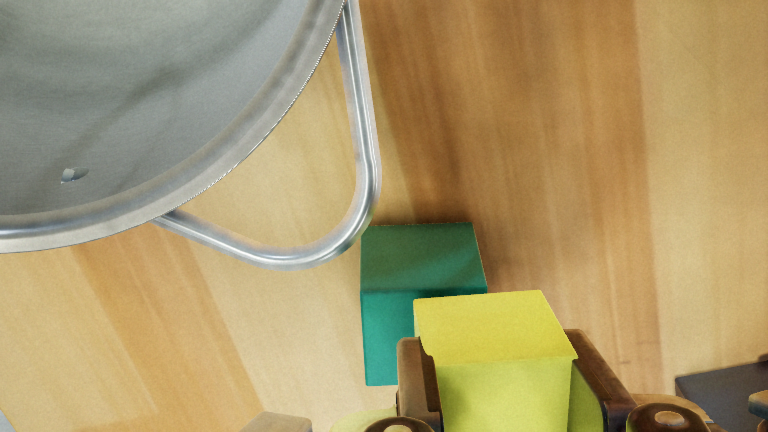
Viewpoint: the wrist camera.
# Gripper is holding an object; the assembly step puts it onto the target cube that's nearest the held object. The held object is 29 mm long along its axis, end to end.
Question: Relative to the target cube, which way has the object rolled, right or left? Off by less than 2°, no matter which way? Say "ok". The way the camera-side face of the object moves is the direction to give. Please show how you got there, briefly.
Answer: Across its leading end, its midline runs from (415, 354) to (539, 344)
Matched to the target cube, that would run from (415, 353) to (539, 345)
So it's rolled about 1° left
So: ok

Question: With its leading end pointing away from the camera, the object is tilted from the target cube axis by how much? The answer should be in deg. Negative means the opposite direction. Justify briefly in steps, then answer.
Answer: Leading end at (477, 349)
20 mm back along its center line: (494, 398)
If it were straight, that would be at (489, 412)
The difference has a component of 11.9 px toward the camera
At about 3.51 px/mm, that's 11.9 / 3.51 = 3.4 mm
Its rear end leans asin(3.4 / 20) = 10° that way, so its leading end points away from the camera
So: 10

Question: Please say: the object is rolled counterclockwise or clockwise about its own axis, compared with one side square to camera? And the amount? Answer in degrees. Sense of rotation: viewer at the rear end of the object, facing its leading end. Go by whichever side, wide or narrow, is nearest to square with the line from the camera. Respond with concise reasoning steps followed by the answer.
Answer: Across its leading end, its midline runs from (415, 354) to (539, 344)
Square to the camera, that would run from (418, 368) to (537, 329)
So it's rolled about 16° clockwise
So: clockwise, 16°

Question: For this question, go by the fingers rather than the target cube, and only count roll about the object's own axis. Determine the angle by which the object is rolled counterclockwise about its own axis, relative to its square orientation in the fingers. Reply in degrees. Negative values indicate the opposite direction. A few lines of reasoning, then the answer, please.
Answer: Across its leading end, its midline runs from (415, 354) to (539, 344)
Square in the fingers, that would run from (415, 352) to (539, 345)
So it's rolled about 1° counterclockwise
So: 1

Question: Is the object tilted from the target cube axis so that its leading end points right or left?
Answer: left

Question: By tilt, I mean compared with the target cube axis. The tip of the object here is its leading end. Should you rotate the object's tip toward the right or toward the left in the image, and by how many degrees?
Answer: Toward the right, 4°

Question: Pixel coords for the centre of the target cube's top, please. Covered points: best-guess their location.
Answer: (424, 339)

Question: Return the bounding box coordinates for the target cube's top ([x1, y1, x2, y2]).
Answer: [358, 286, 488, 388]

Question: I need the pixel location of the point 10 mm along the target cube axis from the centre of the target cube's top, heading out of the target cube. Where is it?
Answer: (427, 368)

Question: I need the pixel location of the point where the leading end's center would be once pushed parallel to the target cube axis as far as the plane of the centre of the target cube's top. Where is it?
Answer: (475, 335)
